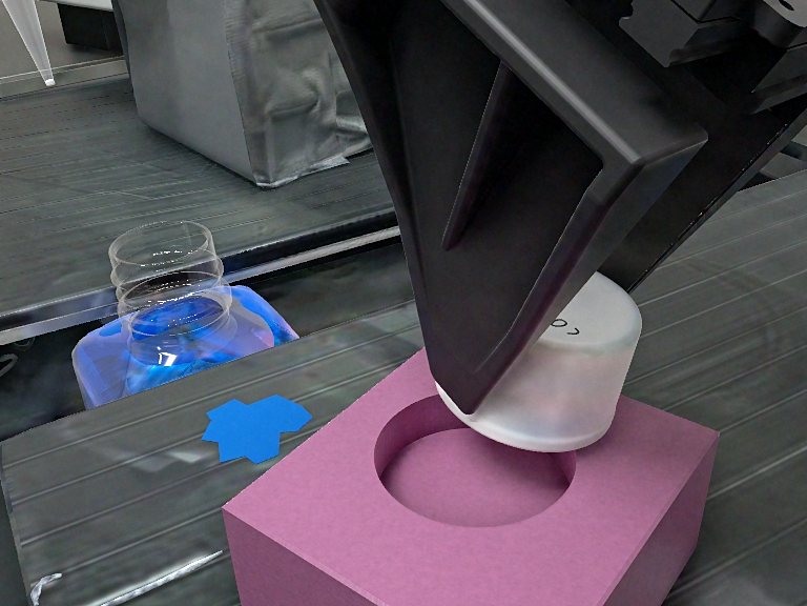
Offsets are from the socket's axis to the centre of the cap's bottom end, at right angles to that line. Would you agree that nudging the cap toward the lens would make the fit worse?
No
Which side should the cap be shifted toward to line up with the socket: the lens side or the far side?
the lens side
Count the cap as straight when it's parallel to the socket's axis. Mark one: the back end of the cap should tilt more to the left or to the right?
left
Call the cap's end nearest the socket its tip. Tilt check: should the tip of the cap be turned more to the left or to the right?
right
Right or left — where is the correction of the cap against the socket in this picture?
Left
